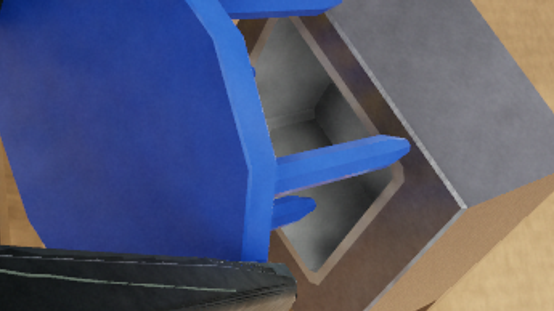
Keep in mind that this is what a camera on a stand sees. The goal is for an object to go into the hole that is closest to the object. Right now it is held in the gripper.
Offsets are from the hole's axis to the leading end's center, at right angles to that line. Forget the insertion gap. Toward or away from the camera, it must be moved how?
Away from the camera
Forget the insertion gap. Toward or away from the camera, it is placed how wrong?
Too much toward the camera
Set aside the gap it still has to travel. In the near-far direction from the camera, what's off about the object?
It's too near the camera.
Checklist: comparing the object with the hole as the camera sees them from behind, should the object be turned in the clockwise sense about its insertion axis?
No
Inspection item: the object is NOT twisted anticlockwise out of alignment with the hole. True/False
True
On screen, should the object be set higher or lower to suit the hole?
lower
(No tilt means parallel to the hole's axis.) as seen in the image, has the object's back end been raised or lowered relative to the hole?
it's been raised.
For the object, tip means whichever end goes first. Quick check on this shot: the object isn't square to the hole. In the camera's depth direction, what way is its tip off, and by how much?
Away from the camera, 5°
